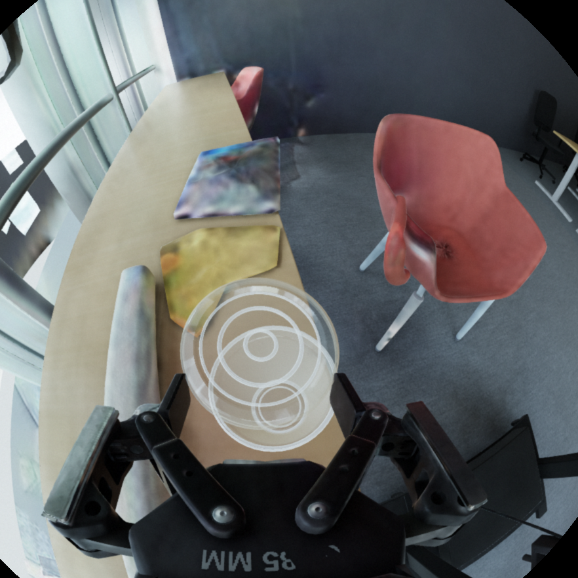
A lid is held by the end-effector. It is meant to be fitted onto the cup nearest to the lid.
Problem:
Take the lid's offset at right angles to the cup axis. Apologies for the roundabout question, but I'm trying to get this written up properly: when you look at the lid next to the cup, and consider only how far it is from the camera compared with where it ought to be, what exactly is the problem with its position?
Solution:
It's too far from the camera
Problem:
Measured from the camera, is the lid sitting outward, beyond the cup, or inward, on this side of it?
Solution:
Outward
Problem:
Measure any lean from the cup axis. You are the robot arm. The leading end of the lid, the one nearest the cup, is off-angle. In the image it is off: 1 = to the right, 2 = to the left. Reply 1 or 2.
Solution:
2
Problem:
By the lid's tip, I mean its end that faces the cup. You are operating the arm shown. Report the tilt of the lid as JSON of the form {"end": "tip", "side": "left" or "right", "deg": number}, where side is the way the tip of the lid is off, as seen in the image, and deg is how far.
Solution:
{"end": "tip", "side": "left", "deg": 8.7}
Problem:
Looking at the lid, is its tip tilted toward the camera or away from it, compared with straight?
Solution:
away
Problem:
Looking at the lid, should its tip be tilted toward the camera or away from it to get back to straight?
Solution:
toward
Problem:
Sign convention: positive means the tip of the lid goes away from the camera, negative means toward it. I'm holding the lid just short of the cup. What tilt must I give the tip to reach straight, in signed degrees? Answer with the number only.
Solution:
-4.1
